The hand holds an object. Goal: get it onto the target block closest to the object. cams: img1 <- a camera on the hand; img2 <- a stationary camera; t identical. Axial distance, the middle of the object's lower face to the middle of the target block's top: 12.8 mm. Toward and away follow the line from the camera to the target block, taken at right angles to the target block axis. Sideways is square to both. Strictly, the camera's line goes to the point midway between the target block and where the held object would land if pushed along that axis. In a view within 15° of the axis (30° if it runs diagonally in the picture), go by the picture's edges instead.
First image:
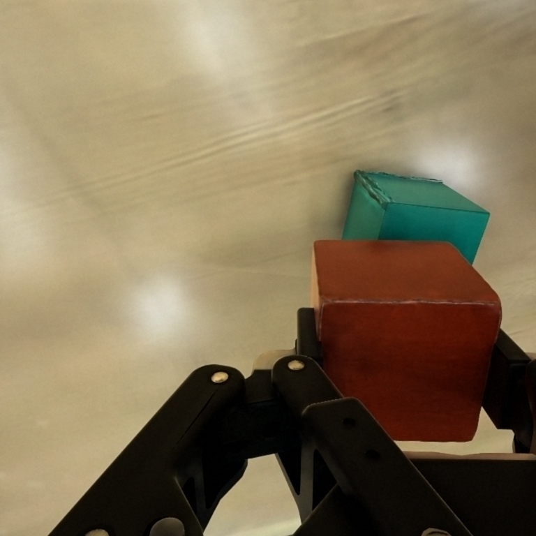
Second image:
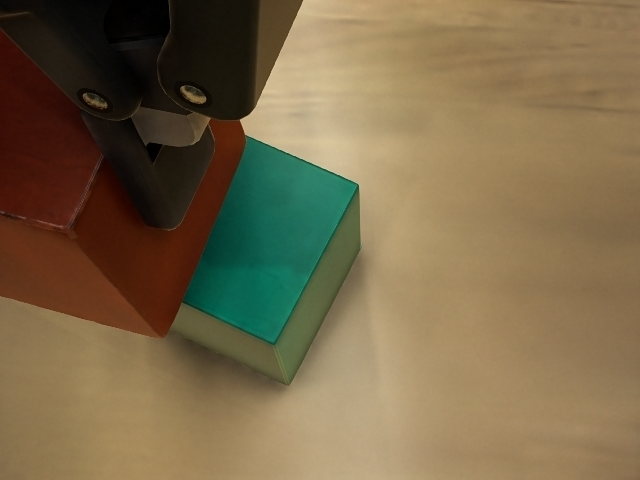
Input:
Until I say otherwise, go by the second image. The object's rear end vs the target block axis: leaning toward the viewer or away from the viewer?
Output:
away
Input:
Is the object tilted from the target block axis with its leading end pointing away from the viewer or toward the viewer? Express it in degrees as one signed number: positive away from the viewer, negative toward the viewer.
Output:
-8
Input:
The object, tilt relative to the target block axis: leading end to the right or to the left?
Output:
right
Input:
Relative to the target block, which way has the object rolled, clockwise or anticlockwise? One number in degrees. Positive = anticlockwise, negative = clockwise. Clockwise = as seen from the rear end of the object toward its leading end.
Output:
+8
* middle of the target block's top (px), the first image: (423, 258)
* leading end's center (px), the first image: (374, 299)
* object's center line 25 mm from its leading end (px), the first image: (387, 332)
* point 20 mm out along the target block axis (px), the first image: (445, 280)
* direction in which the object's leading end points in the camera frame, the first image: [0.04, -0.39, 0.92]
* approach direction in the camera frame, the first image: [-0.11, -0.43, 0.90]
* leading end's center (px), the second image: (108, 213)
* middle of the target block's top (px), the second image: (232, 222)
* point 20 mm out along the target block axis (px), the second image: (221, 188)
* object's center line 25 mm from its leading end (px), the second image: (63, 156)
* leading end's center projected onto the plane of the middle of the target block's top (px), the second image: (121, 234)
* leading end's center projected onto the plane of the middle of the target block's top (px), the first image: (364, 284)
